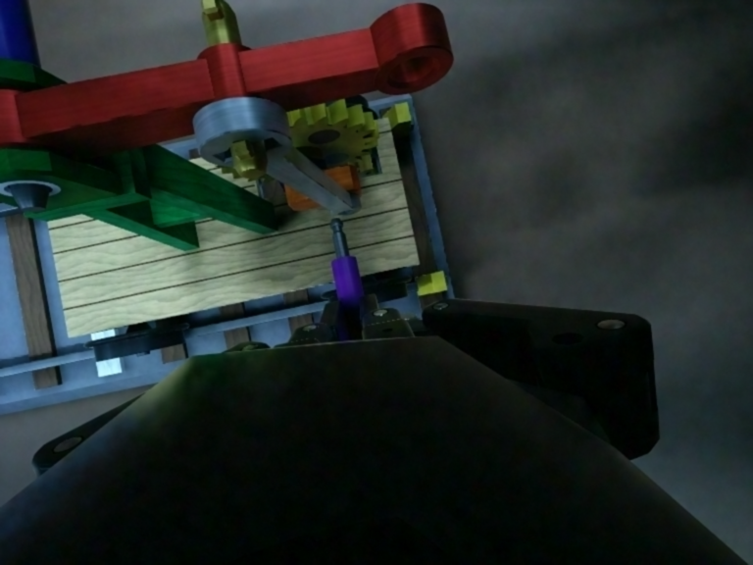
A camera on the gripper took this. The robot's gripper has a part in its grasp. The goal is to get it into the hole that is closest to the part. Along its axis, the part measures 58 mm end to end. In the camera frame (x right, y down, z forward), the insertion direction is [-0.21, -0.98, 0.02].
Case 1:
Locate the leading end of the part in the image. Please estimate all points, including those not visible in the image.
(335, 219)
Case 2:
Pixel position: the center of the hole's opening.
(346, 212)
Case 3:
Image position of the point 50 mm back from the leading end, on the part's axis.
(357, 327)
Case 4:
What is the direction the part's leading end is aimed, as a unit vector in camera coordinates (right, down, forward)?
[-0.21, -0.95, 0.24]
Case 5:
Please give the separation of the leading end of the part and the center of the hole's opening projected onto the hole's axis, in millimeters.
3.3 mm
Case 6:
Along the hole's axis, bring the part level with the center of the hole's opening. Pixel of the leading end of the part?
(334, 212)
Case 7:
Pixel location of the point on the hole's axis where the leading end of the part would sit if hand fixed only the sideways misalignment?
(347, 219)
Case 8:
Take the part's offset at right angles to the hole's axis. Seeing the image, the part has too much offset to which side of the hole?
The left
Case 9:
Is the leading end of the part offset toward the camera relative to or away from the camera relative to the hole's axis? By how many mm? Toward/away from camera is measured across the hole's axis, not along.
Hard to tell from this view: probably between 8.0 mm toward and 2.0 mm away. I'd look again from closer, or from another side.
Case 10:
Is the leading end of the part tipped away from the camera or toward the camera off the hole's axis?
away
